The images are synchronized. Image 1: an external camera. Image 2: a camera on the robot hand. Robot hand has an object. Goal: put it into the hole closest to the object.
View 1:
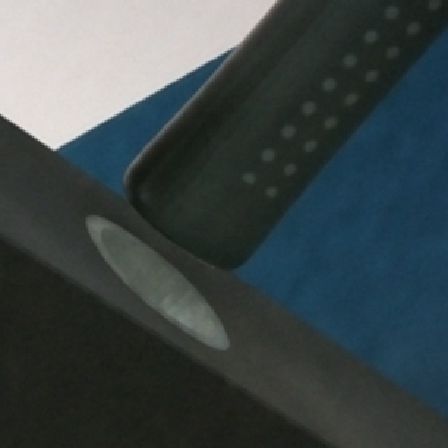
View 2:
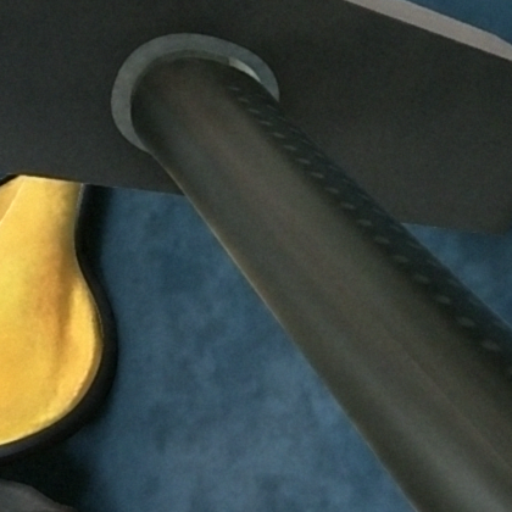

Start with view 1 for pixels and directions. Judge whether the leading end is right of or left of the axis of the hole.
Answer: left

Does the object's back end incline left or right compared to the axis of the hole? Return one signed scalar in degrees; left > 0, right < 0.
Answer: 4

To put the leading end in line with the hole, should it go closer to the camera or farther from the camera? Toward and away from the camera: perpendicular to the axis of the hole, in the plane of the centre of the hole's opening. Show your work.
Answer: View 1: leading end at [174, 229], hole at [158, 282]
View 2: leading end at [198, 107], hole at [200, 102]
Let g be the gap along the axis, d the offset away from view 1's camera, and s the offset to the right in view 1
s ≈ -3.9 mm
In view 1 it looks 7.4 mm out along the axis: 0.97 g + 0.25 d = 7.4
In view 2 it looks -0.9 mm across the axis (right is positive): 1.0 d - 0.1 s = -0.9
Solving: g = 8.0 mm, d = -1.3 mm
=> farther
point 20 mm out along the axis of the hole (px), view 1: [249, 191]
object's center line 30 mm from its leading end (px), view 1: [303, 82]
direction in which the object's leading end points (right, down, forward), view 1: [-0.65, 0.71, 0.28]
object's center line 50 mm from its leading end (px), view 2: [318, 241]
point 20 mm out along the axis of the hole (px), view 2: [244, 148]
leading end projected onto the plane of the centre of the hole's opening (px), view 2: [182, 89]
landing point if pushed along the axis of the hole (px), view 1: [138, 265]
